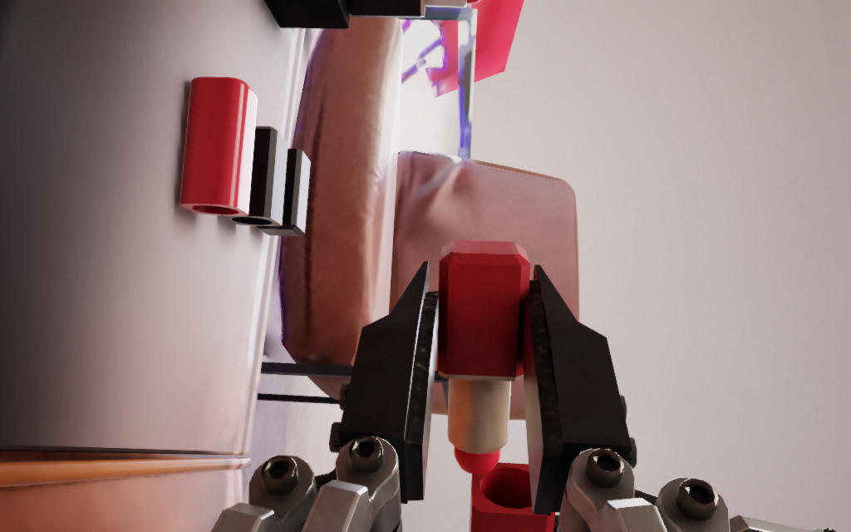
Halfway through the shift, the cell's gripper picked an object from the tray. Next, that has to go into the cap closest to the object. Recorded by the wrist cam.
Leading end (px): [476, 470]
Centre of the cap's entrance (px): [511, 487]
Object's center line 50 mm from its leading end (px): [483, 284]
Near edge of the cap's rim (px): [511, 508]
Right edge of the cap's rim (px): [544, 490]
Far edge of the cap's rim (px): [512, 467]
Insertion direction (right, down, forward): [-0.02, 0.95, 0.31]
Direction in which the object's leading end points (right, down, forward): [-0.01, 0.97, 0.23]
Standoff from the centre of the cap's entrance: 4 mm
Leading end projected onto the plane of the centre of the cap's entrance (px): [475, 484]
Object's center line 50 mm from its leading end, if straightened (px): [485, 289]

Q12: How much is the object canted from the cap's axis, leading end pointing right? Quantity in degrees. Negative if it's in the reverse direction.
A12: +1.0

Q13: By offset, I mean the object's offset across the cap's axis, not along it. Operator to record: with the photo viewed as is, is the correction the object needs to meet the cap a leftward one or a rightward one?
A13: Rightward

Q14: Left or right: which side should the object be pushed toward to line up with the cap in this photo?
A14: right
